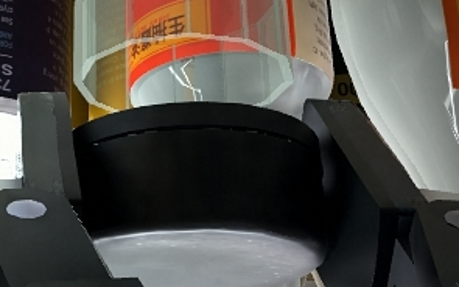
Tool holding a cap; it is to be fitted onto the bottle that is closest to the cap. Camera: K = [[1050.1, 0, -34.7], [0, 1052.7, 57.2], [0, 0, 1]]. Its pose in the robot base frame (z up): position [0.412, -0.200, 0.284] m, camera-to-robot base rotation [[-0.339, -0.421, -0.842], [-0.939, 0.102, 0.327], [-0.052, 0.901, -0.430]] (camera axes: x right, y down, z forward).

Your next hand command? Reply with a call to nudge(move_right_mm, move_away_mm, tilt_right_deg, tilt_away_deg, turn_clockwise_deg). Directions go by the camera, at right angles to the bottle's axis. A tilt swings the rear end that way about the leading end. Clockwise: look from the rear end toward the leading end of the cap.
nudge(-0.1, 0.1, -1, 0, 0)

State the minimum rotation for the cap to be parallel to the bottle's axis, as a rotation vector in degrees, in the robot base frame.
[-1, 0, 0]

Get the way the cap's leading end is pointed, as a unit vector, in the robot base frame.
[-0.01, 0.02, -1.00]

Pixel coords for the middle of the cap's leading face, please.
(185, 149)

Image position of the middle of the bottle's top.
(182, 81)

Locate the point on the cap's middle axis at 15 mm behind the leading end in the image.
(190, 244)

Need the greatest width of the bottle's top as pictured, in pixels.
219 px

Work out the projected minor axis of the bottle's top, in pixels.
88 px

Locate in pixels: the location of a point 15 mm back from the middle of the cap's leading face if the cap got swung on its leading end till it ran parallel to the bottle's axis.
(189, 244)

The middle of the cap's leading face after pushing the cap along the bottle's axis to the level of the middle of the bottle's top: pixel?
(182, 81)
